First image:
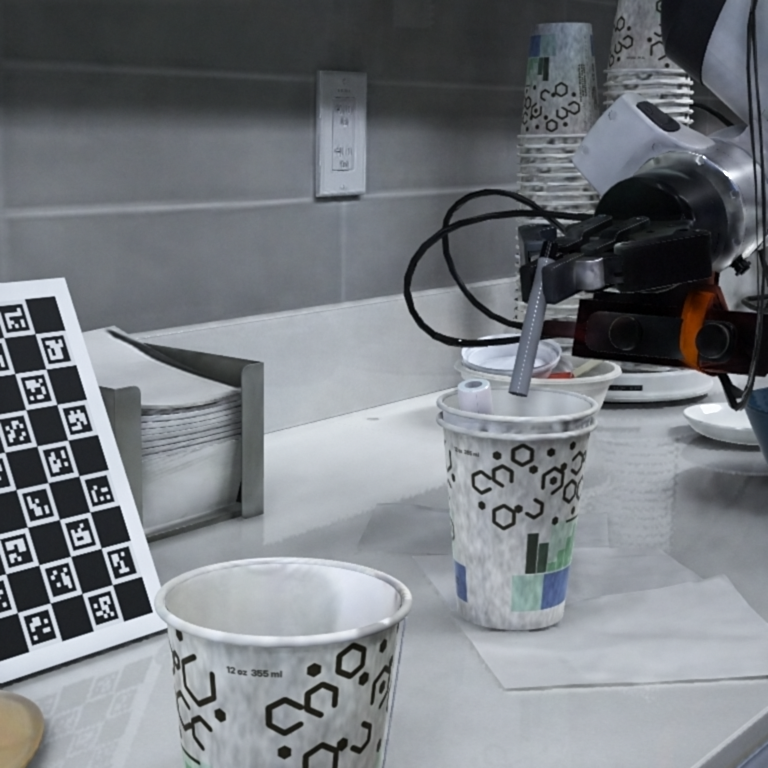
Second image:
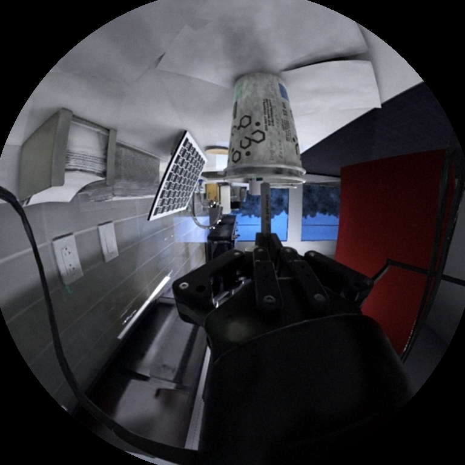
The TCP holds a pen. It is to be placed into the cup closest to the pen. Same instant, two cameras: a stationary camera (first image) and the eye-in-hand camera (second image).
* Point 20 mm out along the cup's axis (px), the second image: [264, 199]
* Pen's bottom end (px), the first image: [517, 394]
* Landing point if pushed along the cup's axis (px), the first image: [517, 401]
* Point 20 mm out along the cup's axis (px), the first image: [518, 366]
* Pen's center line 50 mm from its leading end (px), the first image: [536, 308]
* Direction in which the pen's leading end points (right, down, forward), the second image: [0.04, -0.98, 0.18]
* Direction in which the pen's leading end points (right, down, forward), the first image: [-0.22, 0.96, -0.16]
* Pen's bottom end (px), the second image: [265, 184]
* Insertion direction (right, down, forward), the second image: [-0.01, -0.98, -0.22]
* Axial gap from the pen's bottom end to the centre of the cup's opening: 4.3 mm
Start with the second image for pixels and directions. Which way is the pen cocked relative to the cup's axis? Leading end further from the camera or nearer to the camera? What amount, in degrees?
Further, 23°
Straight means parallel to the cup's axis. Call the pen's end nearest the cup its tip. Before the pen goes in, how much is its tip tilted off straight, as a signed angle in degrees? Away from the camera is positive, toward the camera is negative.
+23°
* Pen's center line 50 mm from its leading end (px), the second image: [265, 229]
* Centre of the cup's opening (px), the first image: [516, 401]
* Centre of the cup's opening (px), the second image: [264, 180]
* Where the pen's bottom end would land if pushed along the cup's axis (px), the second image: [265, 180]
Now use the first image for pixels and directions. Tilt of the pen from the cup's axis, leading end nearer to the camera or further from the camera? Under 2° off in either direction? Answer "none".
Nearer
